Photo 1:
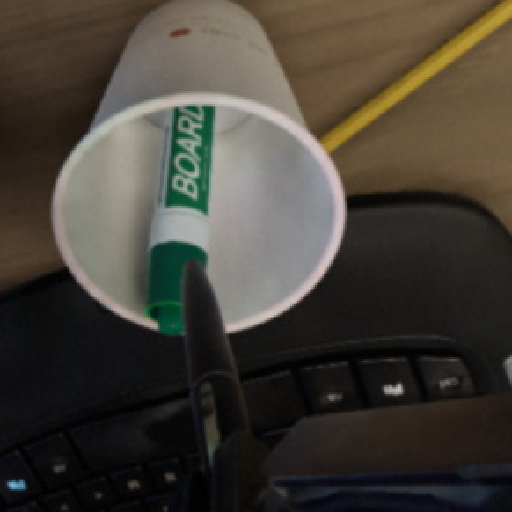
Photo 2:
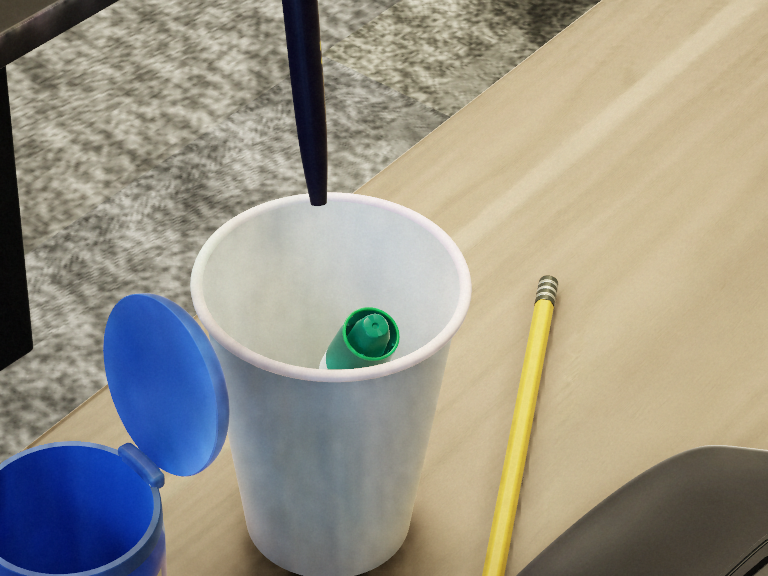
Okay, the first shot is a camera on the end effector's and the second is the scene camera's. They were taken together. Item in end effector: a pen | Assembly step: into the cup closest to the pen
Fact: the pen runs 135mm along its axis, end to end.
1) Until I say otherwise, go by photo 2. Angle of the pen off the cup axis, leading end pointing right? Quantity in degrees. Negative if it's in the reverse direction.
6

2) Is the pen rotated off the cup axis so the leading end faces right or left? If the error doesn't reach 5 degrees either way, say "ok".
right

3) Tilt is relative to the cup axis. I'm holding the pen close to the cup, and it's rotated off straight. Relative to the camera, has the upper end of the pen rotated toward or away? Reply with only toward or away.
away

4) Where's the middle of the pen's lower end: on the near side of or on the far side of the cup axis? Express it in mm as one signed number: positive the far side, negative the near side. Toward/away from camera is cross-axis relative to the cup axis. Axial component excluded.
3.8
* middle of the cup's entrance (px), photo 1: x=198, y=226
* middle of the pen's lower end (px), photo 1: x=192, y=267
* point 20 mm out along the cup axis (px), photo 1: x=198, y=266
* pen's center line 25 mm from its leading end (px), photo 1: x=199, y=304
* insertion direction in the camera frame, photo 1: [0.02, -0.59, 0.80]
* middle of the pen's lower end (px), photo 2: x=318, y=202
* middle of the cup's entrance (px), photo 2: x=332, y=279
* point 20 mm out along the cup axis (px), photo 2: x=333, y=230
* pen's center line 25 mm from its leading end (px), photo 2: x=311, y=127
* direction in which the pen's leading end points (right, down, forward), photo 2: [0.07, 0.90, 0.43]
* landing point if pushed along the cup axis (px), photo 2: x=317, y=271
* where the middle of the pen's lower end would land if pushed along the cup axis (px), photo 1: x=192, y=210

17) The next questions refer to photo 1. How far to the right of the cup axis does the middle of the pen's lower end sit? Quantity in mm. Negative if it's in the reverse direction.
-1.6

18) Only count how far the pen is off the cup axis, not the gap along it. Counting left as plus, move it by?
-1.6 mm
